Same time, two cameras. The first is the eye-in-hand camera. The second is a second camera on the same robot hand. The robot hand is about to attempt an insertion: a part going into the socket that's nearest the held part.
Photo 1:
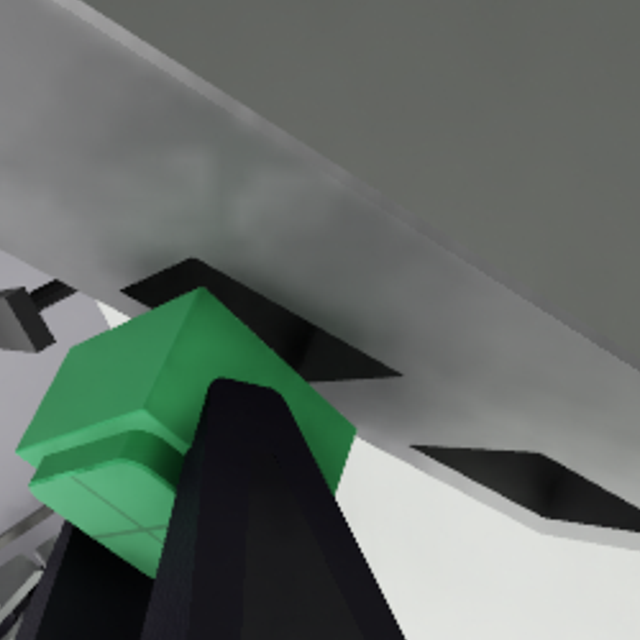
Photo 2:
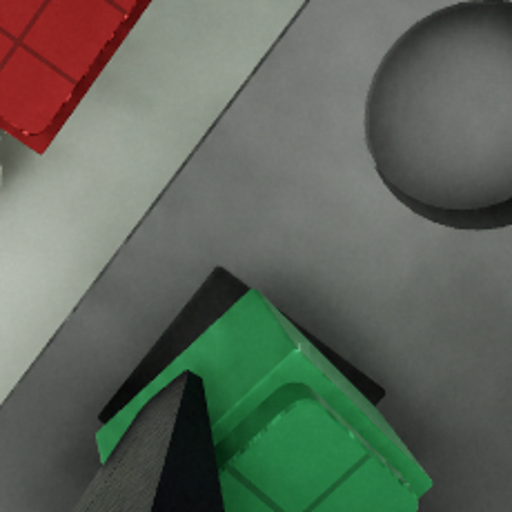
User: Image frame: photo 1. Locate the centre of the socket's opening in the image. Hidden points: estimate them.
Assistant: x=250, y=330
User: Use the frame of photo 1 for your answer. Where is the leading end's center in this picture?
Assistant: x=208, y=387
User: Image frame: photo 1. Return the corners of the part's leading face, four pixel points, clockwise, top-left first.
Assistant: x=68, y=347, x=202, y=285, x=359, y=430, x=212, y=463
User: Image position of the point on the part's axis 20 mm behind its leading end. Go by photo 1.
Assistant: x=156, y=504
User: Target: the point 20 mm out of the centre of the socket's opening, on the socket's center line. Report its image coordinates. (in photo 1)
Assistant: x=196, y=454
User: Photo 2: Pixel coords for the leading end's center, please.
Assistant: x=242, y=423
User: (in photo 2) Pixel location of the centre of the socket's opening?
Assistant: x=238, y=405
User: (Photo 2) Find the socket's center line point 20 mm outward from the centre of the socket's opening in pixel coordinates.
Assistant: x=227, y=465
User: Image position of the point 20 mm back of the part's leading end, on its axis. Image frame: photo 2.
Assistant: x=283, y=504
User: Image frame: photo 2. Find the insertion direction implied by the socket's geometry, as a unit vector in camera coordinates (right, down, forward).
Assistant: [0.10, -0.23, 0.97]
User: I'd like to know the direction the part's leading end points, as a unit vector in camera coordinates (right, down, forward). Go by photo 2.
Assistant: [-0.25, -0.33, 0.91]
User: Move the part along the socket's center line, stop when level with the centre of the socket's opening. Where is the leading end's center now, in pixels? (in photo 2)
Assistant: x=247, y=394
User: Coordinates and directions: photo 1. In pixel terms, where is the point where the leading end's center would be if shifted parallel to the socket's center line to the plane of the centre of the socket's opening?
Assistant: x=236, y=322
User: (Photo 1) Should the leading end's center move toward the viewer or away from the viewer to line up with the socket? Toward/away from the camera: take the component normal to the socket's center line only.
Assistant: Away
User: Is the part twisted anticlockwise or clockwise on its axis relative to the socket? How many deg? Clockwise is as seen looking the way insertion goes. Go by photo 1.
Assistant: Clockwise, 11°
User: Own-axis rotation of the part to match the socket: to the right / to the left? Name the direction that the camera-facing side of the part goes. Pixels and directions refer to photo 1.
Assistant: Left
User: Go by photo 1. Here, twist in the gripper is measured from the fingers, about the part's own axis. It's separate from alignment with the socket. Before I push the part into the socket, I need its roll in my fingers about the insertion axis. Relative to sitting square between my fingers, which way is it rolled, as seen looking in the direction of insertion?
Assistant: Clockwise
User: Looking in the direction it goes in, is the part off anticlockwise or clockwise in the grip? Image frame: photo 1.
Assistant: clockwise
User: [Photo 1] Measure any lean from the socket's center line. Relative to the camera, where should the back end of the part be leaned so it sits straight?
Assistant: Away from the camera
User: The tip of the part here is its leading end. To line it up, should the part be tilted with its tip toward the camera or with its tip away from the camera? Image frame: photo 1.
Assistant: Tilt it 21° with its tip toward the camera.
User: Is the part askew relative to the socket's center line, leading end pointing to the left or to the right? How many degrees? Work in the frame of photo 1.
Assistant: 0°
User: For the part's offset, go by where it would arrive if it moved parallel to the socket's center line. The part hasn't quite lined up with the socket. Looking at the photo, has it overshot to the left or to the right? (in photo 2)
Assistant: It has overshot to the right.
